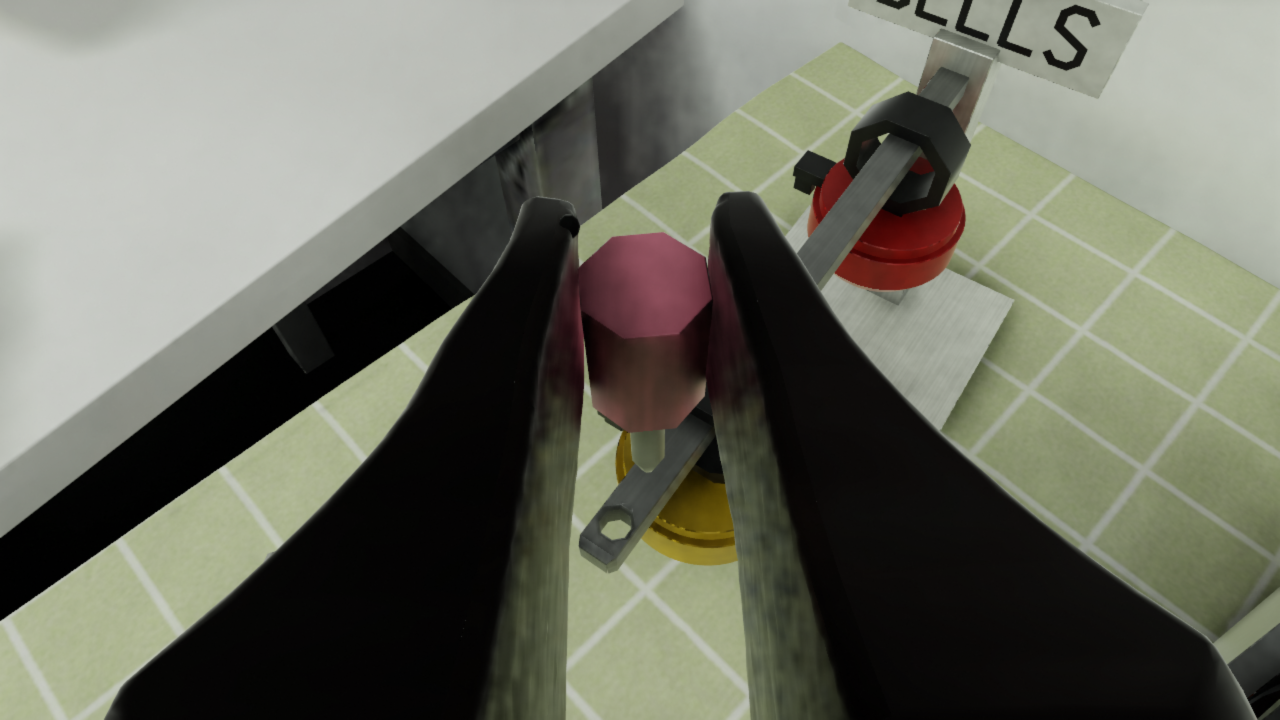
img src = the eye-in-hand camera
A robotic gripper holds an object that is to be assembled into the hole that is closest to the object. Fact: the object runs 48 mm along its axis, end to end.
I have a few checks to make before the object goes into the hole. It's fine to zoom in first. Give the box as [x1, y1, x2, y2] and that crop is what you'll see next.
[460, 310, 790, 640]
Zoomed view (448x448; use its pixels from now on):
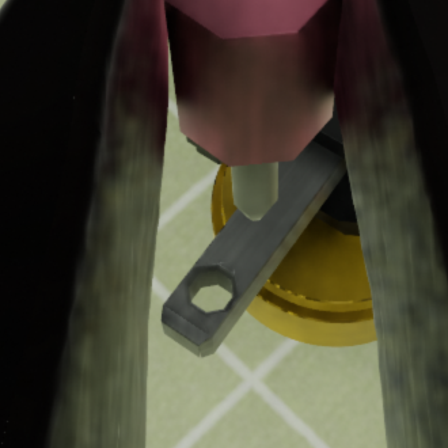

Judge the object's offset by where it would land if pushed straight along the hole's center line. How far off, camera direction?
6.7 mm too close to the camera.

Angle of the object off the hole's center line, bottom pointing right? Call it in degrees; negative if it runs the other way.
0

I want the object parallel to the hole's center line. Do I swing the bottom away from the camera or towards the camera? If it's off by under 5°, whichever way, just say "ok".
ok

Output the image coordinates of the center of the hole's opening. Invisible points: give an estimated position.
(210, 289)

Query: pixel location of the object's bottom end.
(255, 213)

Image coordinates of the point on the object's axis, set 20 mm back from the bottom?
(253, 128)

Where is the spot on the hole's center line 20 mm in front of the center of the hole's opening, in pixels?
(205, 230)

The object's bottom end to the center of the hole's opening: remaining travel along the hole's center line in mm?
37.7 mm

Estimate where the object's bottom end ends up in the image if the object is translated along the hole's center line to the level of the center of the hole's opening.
(257, 329)
